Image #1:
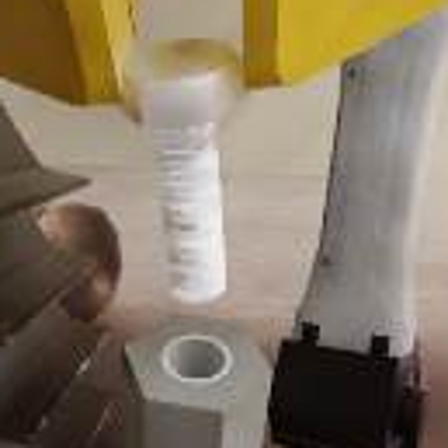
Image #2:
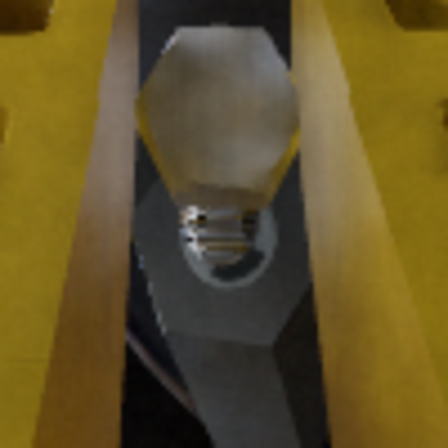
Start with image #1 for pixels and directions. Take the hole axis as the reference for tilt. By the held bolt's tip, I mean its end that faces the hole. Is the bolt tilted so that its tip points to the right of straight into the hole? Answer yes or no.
yes
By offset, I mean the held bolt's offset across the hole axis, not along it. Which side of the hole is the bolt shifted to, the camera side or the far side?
The far side, 1.9 mm.
